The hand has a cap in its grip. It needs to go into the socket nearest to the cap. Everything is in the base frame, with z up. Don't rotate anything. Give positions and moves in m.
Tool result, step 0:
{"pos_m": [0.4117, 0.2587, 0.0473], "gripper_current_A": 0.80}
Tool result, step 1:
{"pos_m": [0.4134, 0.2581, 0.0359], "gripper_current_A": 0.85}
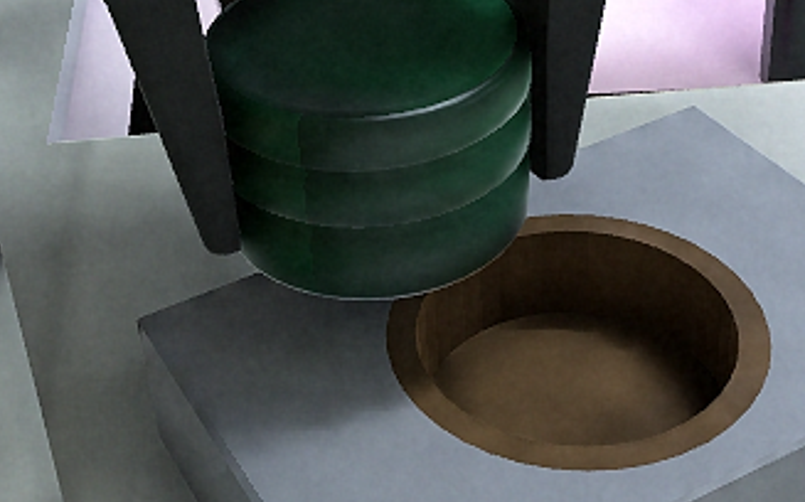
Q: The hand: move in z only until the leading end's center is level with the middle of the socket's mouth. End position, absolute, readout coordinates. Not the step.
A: [0.4134, 0.2581, 0.0216]
